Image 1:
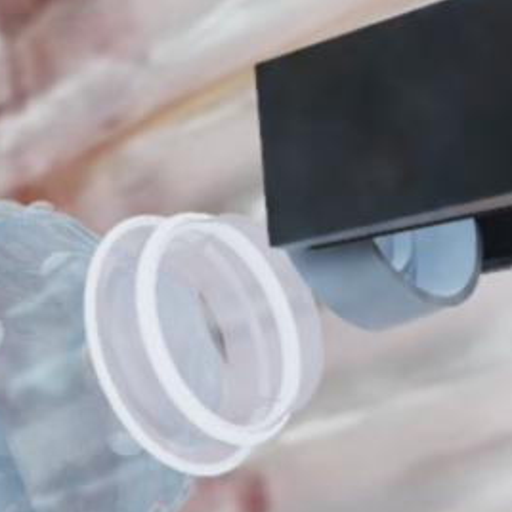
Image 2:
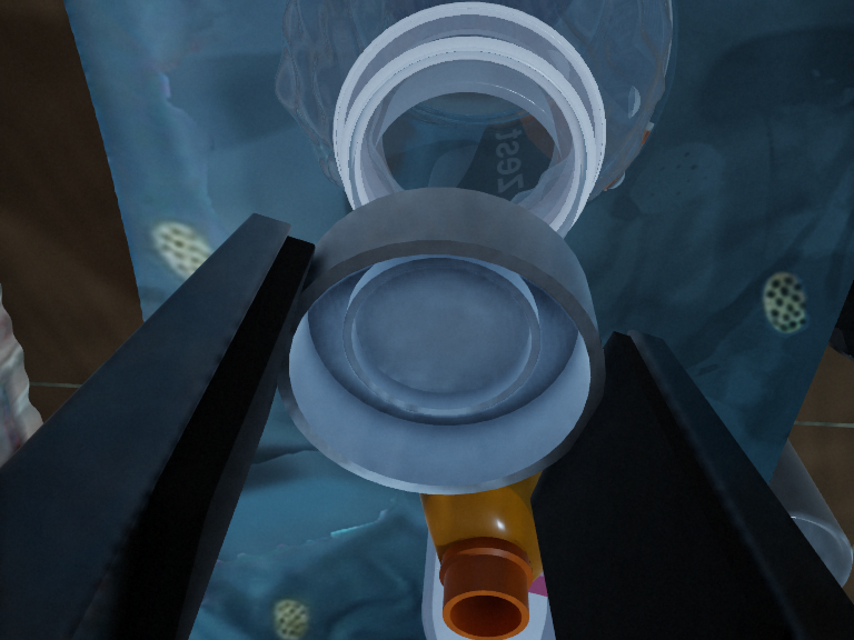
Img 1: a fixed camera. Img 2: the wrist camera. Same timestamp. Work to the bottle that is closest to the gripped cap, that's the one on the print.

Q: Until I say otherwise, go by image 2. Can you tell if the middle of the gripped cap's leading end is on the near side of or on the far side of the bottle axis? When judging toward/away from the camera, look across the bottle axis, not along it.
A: far side
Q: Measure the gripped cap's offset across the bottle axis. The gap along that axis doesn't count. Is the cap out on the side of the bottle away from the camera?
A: Yes
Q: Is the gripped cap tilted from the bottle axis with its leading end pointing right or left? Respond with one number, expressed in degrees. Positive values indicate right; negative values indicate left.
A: -1
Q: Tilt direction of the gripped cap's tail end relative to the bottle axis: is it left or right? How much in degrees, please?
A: 1° right
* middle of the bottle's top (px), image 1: (258, 311)
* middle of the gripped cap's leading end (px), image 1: (339, 216)
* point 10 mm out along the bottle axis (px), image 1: (313, 289)
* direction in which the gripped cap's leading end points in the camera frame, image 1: [-0.73, 0.40, 0.55]
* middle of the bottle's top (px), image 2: (465, 190)
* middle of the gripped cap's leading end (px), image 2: (442, 317)
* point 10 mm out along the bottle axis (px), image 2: (463, 226)
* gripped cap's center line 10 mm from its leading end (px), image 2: (438, 371)
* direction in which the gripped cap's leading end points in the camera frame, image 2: [0.06, -0.58, 0.81]
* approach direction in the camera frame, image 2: [0.07, -0.58, 0.82]
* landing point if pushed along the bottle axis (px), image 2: (449, 244)
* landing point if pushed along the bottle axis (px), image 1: (244, 256)
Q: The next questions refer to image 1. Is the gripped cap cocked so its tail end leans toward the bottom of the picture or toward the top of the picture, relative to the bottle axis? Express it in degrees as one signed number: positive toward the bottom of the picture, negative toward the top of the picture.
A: 0
